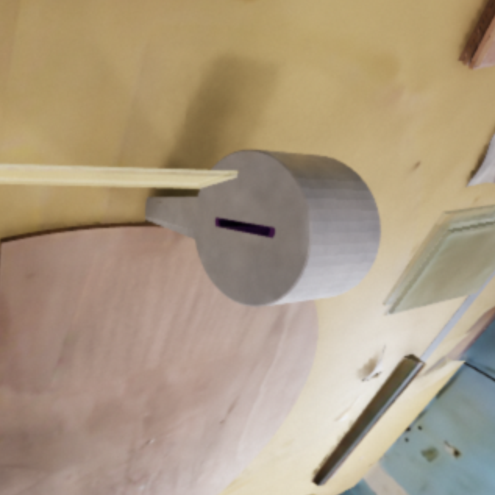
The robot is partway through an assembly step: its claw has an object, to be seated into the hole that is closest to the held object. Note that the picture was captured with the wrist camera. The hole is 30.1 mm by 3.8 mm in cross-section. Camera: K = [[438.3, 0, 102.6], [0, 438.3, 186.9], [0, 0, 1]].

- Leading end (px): x=219, y=180
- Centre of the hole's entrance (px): x=242, y=226
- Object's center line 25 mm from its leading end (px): x=166, y=178
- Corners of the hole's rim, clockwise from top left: x=219, y=218, x=270, y=227, x=269, y=236, x=218, y=226
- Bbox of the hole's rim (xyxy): [218, 218, 270, 236]
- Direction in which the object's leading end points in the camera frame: [0.96, 0.02, 0.28]
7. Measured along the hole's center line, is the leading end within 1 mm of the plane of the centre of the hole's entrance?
No
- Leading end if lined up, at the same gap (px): x=219, y=227
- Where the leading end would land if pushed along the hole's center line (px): x=243, y=181
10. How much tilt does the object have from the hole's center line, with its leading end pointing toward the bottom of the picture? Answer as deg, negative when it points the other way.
0
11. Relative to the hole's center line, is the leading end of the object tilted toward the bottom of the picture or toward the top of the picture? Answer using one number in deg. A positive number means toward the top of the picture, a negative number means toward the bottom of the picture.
0
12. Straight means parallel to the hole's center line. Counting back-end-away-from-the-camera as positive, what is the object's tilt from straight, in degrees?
11 degrees
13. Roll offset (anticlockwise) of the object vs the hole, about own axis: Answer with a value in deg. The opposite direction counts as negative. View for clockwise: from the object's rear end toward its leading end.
+13
